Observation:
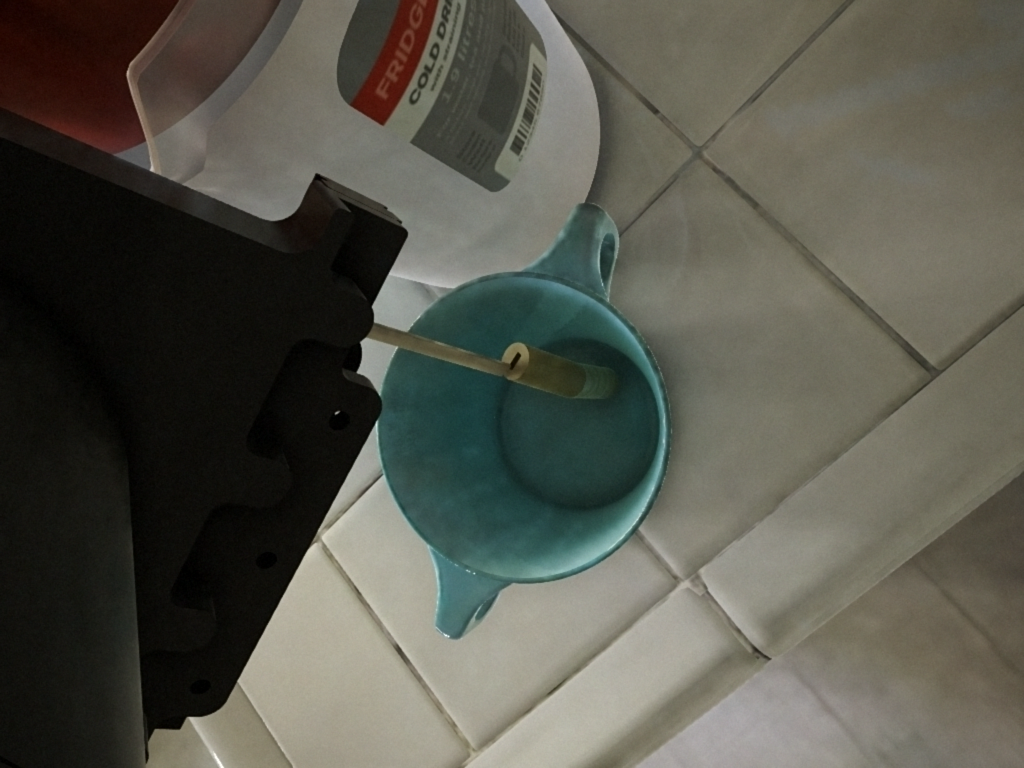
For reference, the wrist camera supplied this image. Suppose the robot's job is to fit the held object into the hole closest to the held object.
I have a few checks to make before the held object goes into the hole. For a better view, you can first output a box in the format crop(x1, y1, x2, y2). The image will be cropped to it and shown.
crop(420, 320, 520, 420)
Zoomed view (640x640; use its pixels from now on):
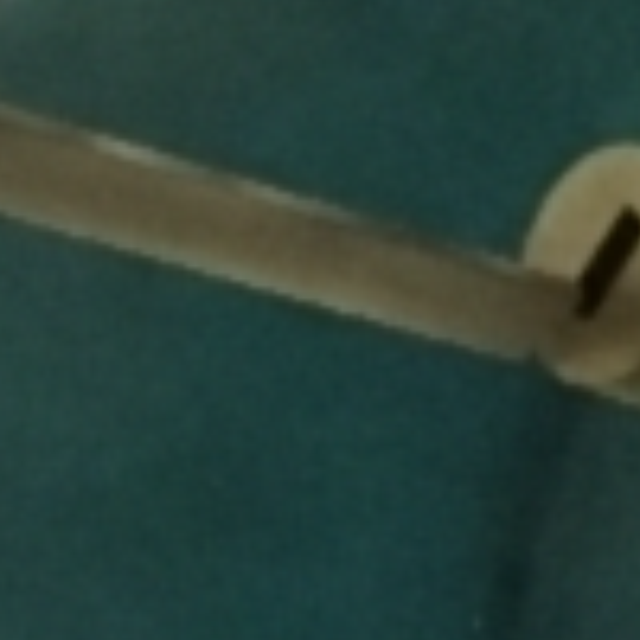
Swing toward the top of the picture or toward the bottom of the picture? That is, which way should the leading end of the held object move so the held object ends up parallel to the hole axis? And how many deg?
1° down
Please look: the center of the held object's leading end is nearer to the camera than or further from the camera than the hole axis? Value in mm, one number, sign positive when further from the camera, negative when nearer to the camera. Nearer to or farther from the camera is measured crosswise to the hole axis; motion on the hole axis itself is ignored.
2.7
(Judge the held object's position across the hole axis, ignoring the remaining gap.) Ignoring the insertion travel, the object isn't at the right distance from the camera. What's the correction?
Bring it closer to the camera.
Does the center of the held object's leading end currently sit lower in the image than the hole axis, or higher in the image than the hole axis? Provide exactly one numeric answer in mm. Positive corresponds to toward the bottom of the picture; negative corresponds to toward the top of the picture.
3.5
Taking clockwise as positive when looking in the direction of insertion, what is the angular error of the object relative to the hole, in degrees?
15°
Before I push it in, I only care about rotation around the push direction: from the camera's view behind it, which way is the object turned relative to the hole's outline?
Clockwise
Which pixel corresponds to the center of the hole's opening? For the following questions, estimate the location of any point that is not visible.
(607, 263)
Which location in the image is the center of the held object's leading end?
(546, 321)
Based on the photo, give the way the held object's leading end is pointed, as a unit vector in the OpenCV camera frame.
[0.67, 0.19, 0.72]
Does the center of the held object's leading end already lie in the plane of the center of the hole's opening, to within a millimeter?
Yes
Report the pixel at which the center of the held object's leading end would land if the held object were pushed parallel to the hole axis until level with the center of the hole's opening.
(547, 321)
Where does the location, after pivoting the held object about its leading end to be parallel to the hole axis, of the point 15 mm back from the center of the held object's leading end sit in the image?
(317, 247)
